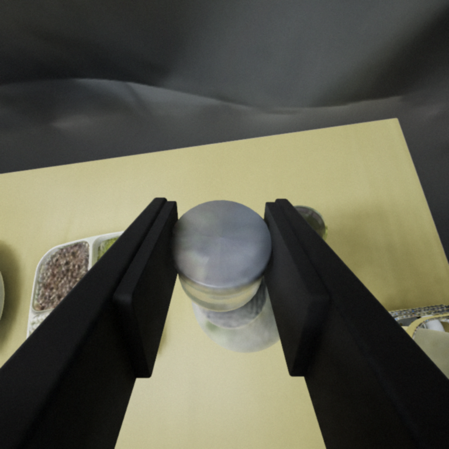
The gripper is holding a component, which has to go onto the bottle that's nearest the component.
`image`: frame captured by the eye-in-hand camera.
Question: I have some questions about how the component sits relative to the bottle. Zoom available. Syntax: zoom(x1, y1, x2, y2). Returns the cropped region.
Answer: zoom(140, 150, 340, 350)
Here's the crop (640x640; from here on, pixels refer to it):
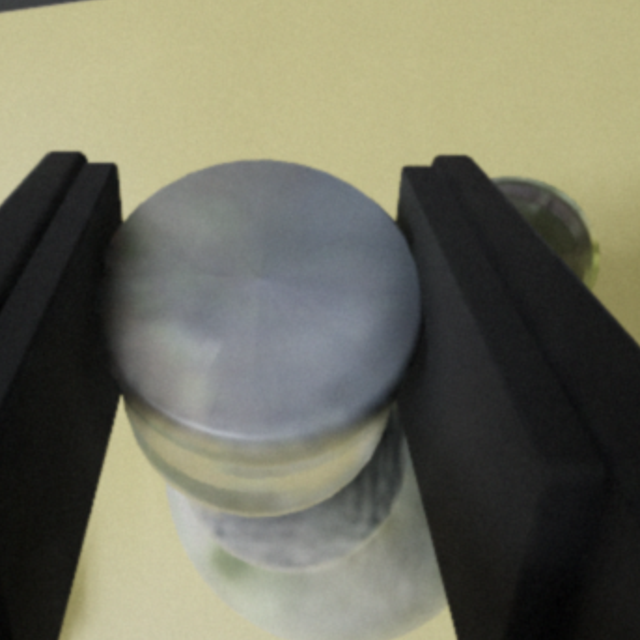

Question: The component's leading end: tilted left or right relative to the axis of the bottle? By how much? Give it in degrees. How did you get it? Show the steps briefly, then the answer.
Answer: Leading end at [258, 384]
20 mm back along its center line: [260, 292]
If it were straight, that would be at [217, 354]
The difference has a component of 39.6 px right
At about 11.29 px/mm, that's 39.6 / 11.29 = 3.5 mm
Its tail end leans asin(3.5 / 20) = 10° that way, so its leading end points left
Answer: Left, 10°

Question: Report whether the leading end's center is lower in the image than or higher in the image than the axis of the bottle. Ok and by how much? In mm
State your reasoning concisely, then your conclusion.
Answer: Leading end at [258, 384], bottle at [289, 444]
Gap along the axis ≈ 5.9 mm
Pushed straight on, it lands at [266, 390]
Its miss has a component of 54.3 px toward the top of the picture
Scale that way ≈ 8.77 px/mm
Offset = 54.3 / 8.77 = 6.2 mm
Answer: Higher, 6.2 mm

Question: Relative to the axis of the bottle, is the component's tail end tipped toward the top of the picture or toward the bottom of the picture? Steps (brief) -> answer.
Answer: Leading end at [258, 384]
20 mm back along its center line: [260, 292]
If it were straight, that would be at [217, 354]
The difference has a component of 63.3 px toward the top of the picture
At about 11.38 px/mm, that's 63.3 / 11.38 = 5.6 mm
Its tail end leans asin(5.6 / 20) = 16° that way, so its leading end points toward the bottom of the picture
Answer: Up

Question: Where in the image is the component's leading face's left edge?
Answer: [128, 377]

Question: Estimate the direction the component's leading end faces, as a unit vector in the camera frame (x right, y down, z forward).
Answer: [-0.02, 0.57, 0.82]

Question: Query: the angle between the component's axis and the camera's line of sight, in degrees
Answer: 23°
